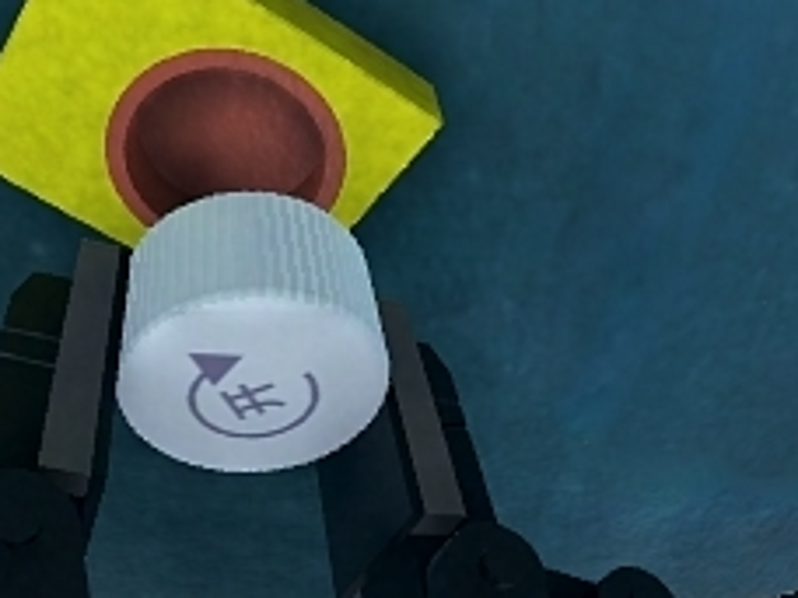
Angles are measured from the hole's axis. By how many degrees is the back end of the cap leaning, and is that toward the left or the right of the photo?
8°, toward the right.

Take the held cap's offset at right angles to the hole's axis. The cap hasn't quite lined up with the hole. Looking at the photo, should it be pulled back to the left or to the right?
It should be pulled back to the left.
